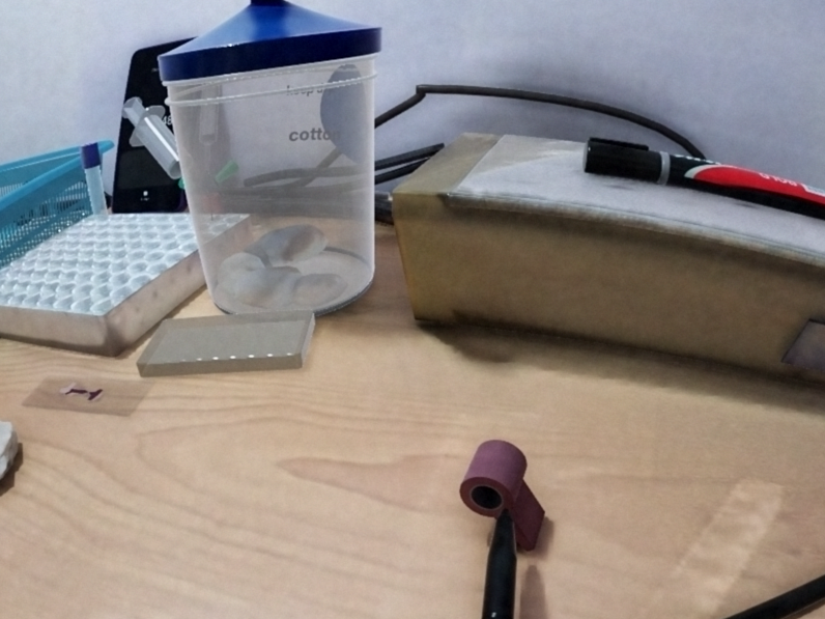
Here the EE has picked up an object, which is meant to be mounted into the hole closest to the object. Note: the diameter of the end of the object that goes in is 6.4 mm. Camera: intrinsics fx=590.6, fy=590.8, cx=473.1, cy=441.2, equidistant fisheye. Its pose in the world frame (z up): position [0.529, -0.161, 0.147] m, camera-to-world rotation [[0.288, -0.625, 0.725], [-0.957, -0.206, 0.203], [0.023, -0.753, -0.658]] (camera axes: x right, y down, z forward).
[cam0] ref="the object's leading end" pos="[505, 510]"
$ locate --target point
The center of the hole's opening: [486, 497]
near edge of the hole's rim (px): [490, 487]
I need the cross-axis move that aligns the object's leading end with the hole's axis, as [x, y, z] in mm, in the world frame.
[0.0, 6.6, 1.2]
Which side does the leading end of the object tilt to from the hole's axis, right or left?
left
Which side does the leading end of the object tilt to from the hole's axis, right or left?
left
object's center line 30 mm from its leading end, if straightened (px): [476, 589]
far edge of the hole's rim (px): [482, 507]
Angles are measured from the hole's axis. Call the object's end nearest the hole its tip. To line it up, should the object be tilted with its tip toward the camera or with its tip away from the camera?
Tilt it 6° with its tip toward the camera.
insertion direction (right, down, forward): [0.29, -0.63, 0.73]
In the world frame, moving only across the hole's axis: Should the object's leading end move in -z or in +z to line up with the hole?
+z
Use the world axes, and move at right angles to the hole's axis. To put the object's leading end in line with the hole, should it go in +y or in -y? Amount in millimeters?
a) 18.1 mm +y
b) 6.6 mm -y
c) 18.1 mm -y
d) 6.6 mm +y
d
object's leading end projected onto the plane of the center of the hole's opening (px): [507, 505]
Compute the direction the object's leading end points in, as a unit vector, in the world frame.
[0.98, 0.21, -0.07]
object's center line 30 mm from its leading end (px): [500, 588]
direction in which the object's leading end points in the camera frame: [0.08, -0.60, 0.79]
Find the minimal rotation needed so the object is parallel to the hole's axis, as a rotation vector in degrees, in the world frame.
[0, -4, -12]
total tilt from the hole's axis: 13°
